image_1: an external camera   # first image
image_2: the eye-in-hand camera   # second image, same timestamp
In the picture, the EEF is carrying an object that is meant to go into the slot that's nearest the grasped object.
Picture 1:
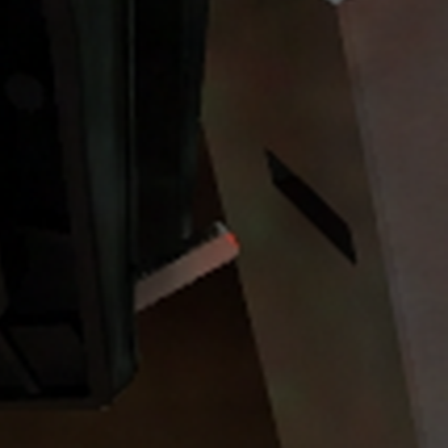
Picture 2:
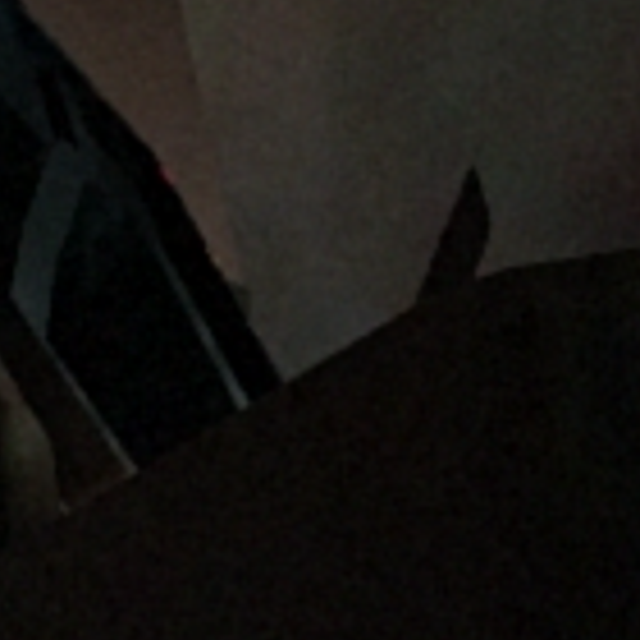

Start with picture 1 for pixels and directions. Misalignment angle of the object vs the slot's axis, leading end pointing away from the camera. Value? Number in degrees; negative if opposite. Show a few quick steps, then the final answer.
If it were straight, the object would be seen about 77° from end-on
It's seen about 88° from end-on
Its back end leans 88 - 77 = 11° farther from the camera, so its leading end points closer to the camera
Answer: -11

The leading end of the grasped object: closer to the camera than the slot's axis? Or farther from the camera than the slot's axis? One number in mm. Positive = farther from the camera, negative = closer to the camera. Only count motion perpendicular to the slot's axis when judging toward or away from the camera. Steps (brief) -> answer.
Picture 1: leading end at [230, 236], slot at [308, 203]
Picture 2: leading end at [240, 334], slot at [416, 357]
Let g be the gap along the axis, d the offset away from picture 1's camera, and s the offset downward in picture 1
s ≈ 0.3 mm
In picture 1 it looks 6.5 mm out along the axis: 0.96 g + 0.27 d = 6.5
In picture 2 it looks 0.0 mm across the axis (down is positive): -1.0 d - 0.1 s = 0.0
Solving: g = 6.8 mm, d = 0.0 mm
Answer: 0.0

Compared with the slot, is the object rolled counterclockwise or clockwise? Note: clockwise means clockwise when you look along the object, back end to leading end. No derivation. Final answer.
counterclockwise
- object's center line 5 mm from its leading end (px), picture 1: [175, 267]
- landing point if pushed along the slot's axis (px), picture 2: [413, 357]
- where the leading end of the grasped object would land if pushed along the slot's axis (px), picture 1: [310, 206]
